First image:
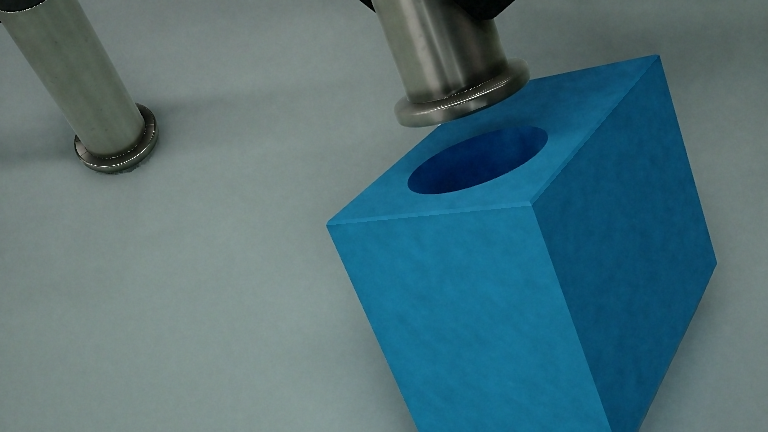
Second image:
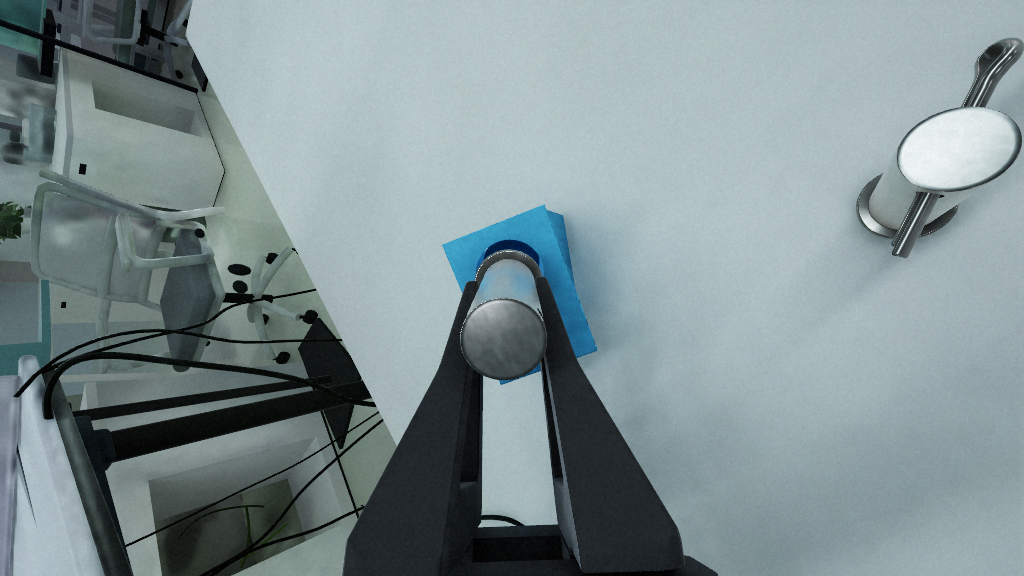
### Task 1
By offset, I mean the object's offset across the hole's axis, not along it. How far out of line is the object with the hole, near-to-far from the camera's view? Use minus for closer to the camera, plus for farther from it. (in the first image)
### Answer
+1 mm
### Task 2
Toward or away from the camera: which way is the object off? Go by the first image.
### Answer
Away from the camera
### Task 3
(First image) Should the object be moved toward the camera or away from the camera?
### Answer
toward the camera
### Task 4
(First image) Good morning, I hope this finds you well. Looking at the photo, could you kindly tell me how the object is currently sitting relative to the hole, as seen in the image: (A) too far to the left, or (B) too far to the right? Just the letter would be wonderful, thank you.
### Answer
B
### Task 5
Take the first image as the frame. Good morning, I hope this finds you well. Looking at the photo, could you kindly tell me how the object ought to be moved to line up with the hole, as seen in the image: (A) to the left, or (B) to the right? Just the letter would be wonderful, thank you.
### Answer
A
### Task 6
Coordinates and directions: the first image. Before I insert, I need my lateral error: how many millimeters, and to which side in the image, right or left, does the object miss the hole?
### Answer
2 mm, right
